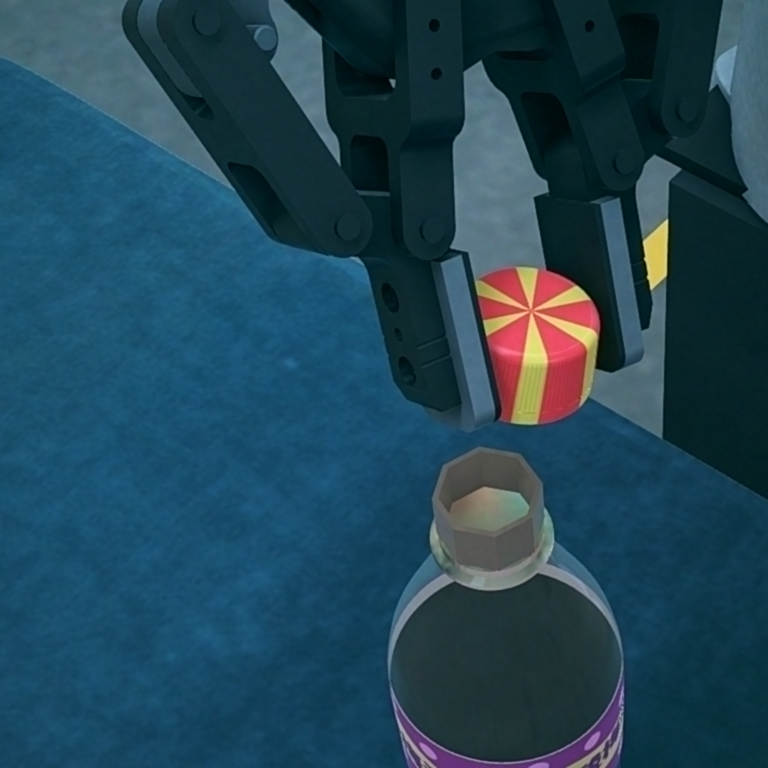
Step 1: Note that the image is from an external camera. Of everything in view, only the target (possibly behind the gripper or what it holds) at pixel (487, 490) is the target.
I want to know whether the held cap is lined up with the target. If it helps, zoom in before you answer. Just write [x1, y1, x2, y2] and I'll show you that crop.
[410, 240, 730, 560]
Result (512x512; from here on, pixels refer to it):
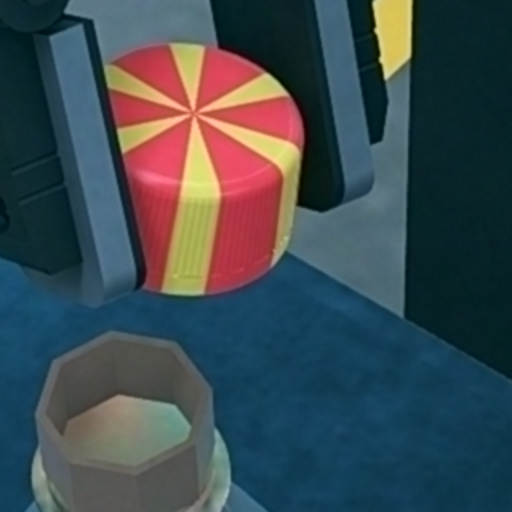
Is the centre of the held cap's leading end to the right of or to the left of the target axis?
Right
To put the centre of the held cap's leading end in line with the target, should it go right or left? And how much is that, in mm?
Left, 10 mm
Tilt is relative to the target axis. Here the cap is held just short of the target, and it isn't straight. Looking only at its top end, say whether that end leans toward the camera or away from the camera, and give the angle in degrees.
Away from the camera, 5°
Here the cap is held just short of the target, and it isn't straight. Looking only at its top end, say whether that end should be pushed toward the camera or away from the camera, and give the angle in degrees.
Toward the camera, 5°
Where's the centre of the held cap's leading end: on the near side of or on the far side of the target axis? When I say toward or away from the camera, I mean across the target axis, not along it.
Near side
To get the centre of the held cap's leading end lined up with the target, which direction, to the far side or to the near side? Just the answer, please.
Far side
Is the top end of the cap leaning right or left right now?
Right
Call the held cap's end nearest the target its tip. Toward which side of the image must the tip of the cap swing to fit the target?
Right
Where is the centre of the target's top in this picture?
(123, 401)
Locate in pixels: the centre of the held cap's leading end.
(174, 210)
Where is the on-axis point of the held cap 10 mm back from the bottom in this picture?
(185, 157)
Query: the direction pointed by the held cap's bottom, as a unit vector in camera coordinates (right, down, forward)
[-0.09, 0.70, 0.71]
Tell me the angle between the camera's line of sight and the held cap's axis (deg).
46°
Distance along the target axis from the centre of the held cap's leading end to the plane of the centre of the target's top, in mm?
46 mm
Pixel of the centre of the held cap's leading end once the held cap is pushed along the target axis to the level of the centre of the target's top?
(188, 405)
